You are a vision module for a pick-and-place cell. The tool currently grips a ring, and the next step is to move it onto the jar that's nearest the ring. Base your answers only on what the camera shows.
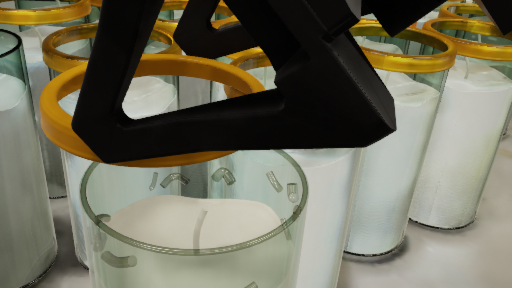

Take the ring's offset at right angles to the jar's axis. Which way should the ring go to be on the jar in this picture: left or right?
right
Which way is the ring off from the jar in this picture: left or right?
left
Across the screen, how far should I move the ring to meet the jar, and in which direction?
11.9 mm to the right
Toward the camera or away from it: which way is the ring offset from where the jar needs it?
Away
